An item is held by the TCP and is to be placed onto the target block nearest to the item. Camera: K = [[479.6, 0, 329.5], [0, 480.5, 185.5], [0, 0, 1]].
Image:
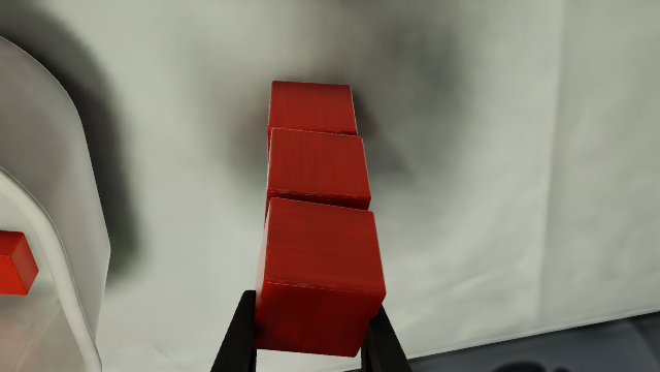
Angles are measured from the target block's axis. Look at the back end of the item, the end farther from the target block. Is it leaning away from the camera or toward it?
Toward it
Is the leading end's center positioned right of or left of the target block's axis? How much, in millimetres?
Left, 0.3 mm
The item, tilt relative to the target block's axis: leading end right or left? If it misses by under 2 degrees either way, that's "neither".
neither
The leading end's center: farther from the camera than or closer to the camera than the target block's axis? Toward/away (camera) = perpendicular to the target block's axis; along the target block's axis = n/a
Farther
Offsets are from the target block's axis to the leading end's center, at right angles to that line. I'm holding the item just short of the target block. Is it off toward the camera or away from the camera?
It's off away from the camera.
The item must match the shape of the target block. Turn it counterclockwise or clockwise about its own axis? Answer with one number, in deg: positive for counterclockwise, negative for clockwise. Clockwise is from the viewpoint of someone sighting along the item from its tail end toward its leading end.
4
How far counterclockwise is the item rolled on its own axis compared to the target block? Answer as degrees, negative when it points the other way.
-4
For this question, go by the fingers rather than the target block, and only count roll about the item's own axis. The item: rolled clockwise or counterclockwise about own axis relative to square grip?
Clockwise
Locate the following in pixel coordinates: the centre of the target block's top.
(313, 229)
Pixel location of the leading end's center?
(313, 238)
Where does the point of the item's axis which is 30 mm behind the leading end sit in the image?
(314, 320)
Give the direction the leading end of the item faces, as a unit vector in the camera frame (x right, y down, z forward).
[-0.04, -0.65, 0.76]
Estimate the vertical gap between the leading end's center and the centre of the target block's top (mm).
2.6 mm
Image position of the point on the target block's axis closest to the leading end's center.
(314, 235)
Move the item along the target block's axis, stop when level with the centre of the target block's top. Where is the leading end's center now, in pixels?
(313, 232)
